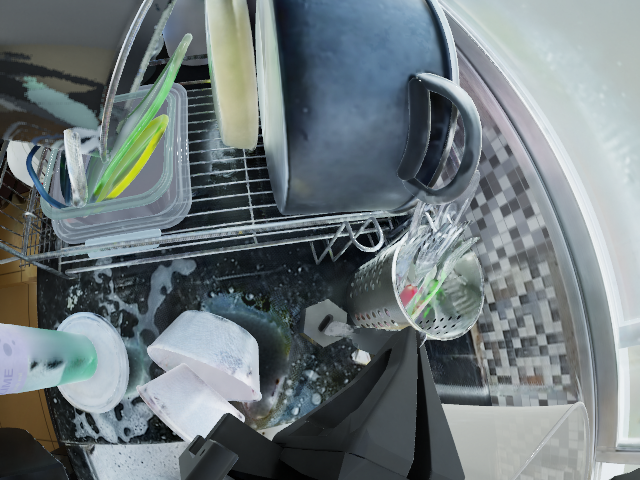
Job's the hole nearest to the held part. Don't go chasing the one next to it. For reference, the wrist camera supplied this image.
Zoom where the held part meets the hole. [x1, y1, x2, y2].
[290, 270, 390, 370]
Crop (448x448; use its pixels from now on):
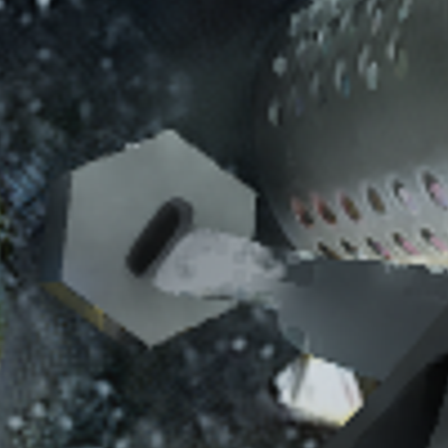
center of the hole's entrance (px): (160, 237)
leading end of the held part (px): (172, 257)
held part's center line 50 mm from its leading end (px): (217, 269)
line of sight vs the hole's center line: 16°
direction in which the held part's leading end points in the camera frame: [-0.16, 0.25, 0.95]
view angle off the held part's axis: 11°
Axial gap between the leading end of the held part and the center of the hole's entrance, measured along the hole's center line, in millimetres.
Hard to tell from this far: roughly 0 to 20 mm. A closer look would help.
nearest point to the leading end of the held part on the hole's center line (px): (164, 236)
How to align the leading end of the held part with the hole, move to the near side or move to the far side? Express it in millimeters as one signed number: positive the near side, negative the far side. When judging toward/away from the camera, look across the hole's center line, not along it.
1
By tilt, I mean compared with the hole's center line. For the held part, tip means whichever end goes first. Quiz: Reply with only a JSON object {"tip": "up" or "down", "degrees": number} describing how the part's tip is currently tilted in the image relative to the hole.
{"tip": "up", "degrees": 4}
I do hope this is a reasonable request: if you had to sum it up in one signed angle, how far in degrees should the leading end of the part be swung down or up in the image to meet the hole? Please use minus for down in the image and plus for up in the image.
-4°
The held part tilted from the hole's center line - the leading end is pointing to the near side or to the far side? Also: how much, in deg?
far side, 6°
